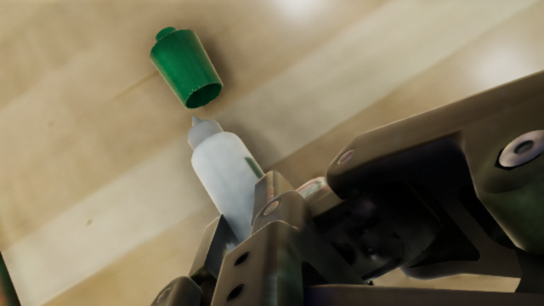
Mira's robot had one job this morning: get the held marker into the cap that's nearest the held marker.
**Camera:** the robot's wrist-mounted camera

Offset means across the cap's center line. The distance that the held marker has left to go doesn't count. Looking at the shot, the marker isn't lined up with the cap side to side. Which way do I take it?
Right
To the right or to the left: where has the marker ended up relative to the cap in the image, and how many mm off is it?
To the left, 7 mm
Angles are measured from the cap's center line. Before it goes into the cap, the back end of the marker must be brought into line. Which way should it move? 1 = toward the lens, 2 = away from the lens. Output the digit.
2
